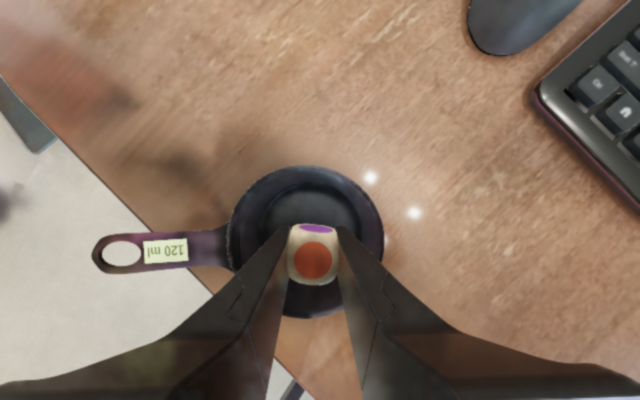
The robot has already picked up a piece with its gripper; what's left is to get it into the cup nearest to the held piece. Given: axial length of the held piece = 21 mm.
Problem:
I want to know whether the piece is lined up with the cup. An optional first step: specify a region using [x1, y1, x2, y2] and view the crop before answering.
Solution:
[150, 110, 440, 400]
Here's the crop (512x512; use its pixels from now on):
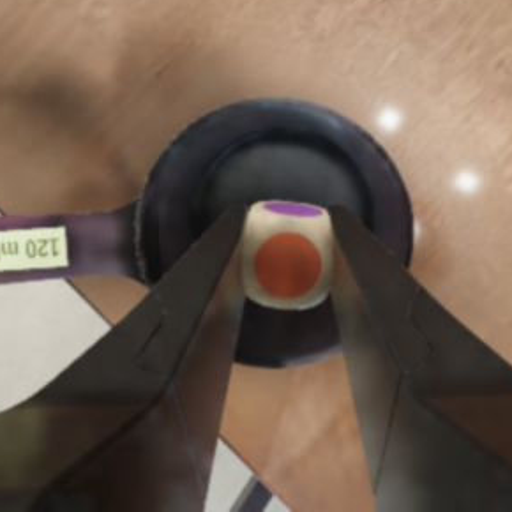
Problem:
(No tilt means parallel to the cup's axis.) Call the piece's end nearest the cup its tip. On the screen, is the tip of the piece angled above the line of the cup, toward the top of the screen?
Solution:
Yes
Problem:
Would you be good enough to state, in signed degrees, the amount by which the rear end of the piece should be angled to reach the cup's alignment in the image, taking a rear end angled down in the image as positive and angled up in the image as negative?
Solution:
-4°
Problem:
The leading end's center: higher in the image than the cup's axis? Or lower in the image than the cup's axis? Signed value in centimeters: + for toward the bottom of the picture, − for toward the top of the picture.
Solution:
0.00
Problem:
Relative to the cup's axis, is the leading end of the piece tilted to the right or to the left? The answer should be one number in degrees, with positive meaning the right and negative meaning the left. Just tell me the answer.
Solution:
-3
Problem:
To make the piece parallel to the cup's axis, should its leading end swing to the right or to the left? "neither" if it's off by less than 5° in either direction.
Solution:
neither
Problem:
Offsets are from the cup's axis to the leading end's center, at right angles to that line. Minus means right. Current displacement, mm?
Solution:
-4.9 mm
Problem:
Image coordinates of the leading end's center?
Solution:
[288, 238]
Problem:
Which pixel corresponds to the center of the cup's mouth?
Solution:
[273, 232]
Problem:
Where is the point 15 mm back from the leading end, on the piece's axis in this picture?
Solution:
[288, 256]
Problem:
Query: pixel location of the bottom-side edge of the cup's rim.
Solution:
[273, 367]
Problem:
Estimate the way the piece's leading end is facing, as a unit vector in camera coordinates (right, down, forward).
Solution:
[-0.03, -0.07, 1.00]
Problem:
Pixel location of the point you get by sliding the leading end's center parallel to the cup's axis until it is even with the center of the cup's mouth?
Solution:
[289, 232]
